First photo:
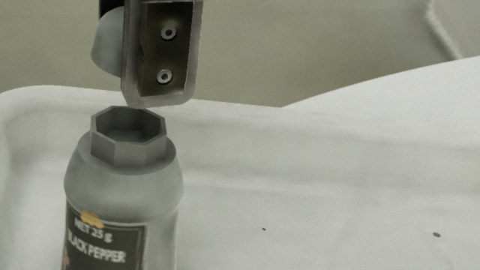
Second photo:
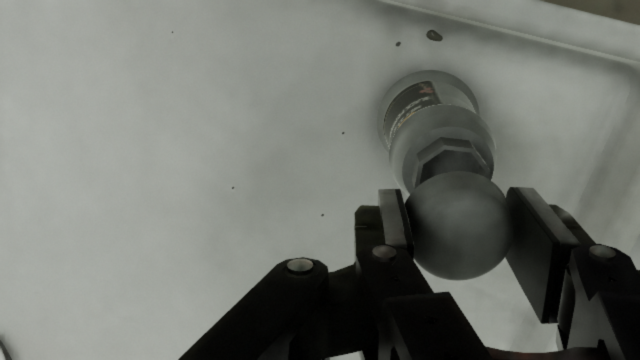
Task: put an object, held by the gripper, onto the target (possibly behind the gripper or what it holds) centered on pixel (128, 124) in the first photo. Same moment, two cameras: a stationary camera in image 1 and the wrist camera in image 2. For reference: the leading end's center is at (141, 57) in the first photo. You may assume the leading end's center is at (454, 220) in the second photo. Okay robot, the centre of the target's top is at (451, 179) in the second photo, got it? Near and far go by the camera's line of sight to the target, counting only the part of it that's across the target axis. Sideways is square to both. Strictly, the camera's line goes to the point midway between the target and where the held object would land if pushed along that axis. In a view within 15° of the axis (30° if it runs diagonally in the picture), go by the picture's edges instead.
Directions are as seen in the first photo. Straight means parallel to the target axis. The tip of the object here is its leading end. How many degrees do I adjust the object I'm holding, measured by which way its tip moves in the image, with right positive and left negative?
2°
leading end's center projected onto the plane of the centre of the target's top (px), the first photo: (136, 129)
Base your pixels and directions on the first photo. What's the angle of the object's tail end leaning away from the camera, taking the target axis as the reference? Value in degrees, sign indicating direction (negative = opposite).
+1
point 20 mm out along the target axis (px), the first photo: (132, 69)
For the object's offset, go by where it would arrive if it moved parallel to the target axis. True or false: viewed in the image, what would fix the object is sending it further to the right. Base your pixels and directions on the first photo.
False
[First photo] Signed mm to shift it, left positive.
2 mm
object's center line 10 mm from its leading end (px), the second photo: (461, 238)
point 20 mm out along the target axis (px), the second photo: (462, 206)
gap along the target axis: 26 mm
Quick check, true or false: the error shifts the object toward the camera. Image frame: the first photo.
True
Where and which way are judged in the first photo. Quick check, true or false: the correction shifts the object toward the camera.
False
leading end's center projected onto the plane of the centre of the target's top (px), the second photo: (441, 184)
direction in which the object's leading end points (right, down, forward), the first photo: [-0.12, 0.86, 0.49]
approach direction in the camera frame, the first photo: [-0.10, 0.85, 0.51]
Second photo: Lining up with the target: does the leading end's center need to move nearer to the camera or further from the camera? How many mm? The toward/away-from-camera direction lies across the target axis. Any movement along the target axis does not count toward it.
0 mm
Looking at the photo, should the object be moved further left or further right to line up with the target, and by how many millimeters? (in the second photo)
Further right, 4 mm
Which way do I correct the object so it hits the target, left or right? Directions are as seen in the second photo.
right
